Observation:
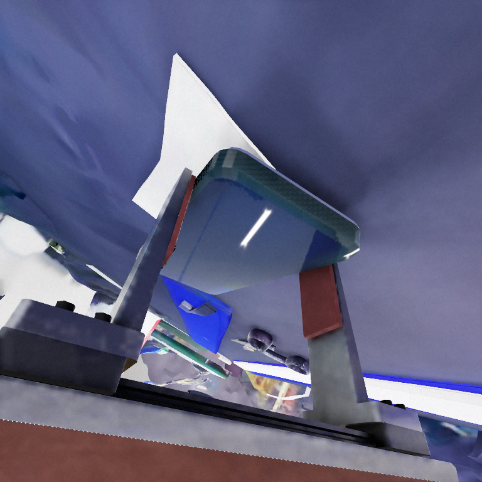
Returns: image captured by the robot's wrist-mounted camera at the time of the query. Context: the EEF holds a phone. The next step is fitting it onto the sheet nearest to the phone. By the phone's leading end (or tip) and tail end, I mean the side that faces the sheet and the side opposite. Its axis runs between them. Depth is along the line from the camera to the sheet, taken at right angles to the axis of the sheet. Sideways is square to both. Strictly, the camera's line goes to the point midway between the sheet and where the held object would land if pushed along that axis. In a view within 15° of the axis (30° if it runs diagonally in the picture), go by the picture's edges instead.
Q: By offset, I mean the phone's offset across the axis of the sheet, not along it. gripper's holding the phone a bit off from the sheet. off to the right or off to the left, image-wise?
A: to the right

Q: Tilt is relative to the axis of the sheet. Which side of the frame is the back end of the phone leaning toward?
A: Right

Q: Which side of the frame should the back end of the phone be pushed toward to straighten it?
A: Left

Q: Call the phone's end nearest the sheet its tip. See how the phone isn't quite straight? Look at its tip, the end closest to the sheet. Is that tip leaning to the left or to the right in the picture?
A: Left

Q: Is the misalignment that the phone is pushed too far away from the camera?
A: No

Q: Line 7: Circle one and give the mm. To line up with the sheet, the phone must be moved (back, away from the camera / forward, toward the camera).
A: Back, away from the camera, 14.6 mm

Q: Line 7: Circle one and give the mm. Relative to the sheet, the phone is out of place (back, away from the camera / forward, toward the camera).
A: Forward, toward the camera, 14.6 mm
